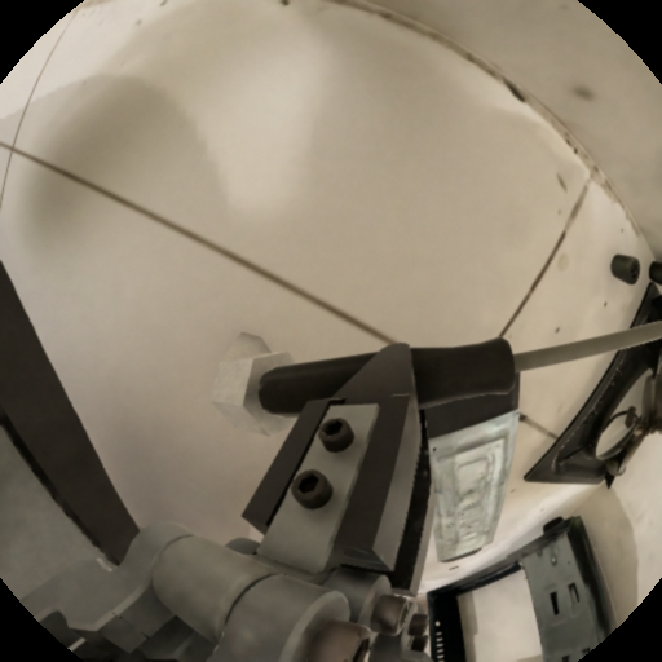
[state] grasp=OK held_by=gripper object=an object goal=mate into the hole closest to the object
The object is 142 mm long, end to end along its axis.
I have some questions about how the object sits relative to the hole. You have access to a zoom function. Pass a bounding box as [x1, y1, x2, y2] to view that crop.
[110, 200, 470, 560]
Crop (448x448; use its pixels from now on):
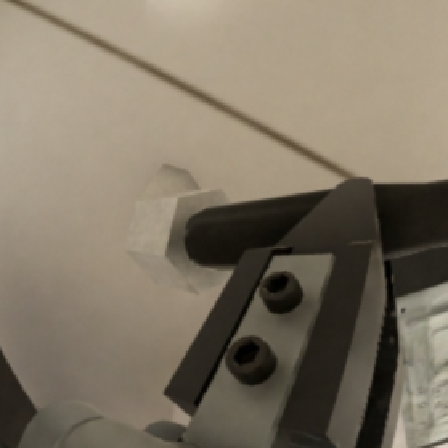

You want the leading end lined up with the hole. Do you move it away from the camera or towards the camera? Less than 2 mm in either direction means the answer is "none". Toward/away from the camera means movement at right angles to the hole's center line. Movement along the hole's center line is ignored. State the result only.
away

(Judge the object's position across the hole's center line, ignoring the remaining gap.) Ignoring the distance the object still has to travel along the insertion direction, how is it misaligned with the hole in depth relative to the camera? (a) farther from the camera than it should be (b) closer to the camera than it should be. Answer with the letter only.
b

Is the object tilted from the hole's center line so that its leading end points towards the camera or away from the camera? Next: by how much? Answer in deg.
14° towards

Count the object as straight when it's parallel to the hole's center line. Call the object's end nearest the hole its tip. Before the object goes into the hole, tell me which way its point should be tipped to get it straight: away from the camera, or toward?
Away

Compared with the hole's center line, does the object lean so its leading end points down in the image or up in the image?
down

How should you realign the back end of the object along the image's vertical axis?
Tilt it down
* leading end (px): (198, 239)
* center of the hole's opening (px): (210, 239)
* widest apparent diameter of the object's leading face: 55 px
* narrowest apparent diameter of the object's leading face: 35 px
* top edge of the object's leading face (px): (197, 212)
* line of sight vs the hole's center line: 39°
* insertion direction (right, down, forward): [-0.76, 0.13, 0.64]
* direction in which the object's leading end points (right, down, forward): [-0.89, 0.17, 0.42]
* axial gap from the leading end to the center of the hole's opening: 0.58 cm
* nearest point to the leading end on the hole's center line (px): (221, 240)
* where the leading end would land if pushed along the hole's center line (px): (187, 239)
